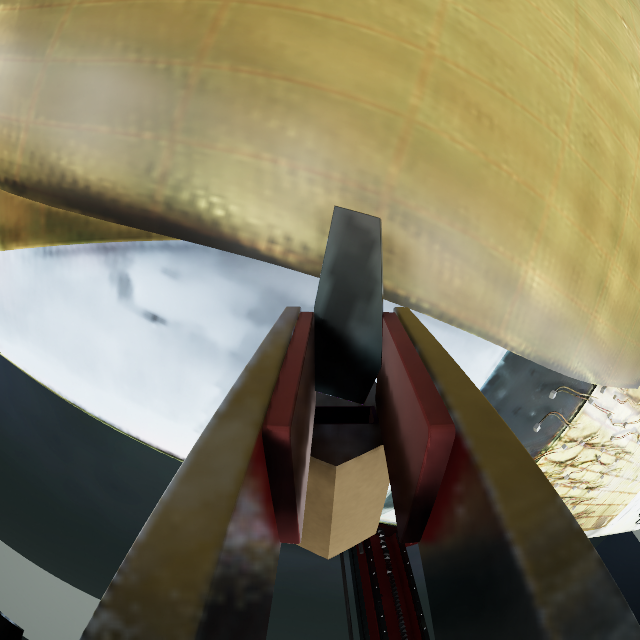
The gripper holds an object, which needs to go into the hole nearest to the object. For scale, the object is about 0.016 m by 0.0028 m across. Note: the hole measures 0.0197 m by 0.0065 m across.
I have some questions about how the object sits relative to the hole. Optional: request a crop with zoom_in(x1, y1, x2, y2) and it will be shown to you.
zoom_in(210, 140, 530, 460)
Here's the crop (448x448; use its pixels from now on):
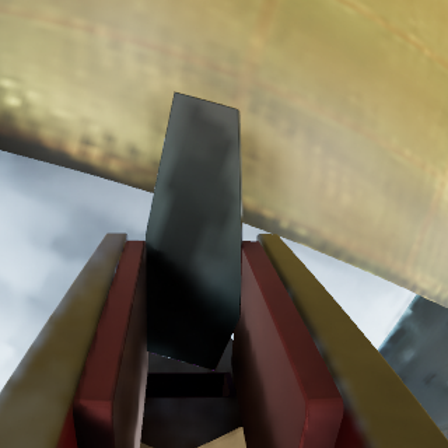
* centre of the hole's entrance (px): x=170, y=385
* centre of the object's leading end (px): x=189, y=365
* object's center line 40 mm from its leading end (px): x=200, y=115
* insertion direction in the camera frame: [-0.02, 0.93, 0.36]
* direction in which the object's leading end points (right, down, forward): [-0.03, 0.99, 0.15]
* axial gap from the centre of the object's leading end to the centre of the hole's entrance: 4.5 mm
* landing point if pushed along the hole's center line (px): x=187, y=386
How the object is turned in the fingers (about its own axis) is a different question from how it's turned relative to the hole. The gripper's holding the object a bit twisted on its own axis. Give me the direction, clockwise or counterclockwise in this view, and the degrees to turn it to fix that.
Counterclockwise, 14°
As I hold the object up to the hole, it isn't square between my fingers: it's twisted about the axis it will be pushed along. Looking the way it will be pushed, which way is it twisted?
Clockwise
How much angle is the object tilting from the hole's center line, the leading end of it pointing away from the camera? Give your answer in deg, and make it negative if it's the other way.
-12
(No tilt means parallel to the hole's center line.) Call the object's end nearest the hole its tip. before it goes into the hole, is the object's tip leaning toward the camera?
yes
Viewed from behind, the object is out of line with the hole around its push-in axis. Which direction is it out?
Clockwise
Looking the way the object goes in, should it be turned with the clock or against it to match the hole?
Against it
